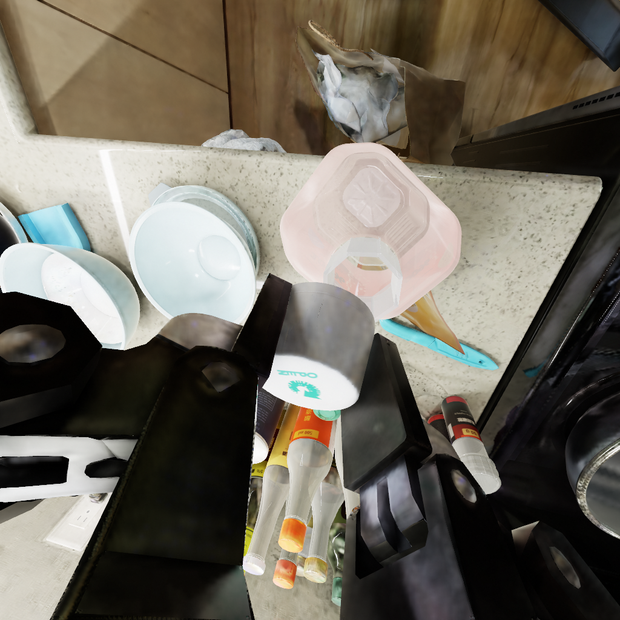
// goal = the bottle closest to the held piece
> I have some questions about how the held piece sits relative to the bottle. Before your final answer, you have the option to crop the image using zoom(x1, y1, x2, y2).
zoom(200, 160, 450, 410)
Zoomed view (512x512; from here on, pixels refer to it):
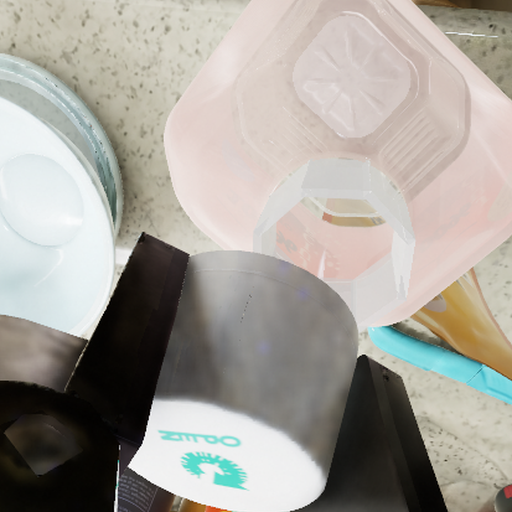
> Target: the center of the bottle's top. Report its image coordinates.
(329, 265)
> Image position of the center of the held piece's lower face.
(251, 328)
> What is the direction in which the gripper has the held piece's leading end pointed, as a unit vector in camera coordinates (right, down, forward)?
[0.25, -0.73, 0.64]
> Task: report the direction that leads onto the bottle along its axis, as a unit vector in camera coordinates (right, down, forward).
[0.20, -0.46, 0.86]
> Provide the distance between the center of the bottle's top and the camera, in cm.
9.2 cm
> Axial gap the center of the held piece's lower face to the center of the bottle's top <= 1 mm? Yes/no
no
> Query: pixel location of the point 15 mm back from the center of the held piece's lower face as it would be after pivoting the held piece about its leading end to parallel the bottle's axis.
(232, 384)
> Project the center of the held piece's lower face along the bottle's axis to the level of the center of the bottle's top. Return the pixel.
(261, 295)
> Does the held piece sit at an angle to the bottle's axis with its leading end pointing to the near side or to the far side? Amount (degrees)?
20° to the near side
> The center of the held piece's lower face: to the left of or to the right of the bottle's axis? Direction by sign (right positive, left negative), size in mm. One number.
-10
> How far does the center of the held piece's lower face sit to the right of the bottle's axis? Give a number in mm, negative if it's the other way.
-10
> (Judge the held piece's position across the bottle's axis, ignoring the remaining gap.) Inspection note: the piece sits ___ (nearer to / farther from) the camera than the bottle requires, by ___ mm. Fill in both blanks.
Farther from, 8 mm
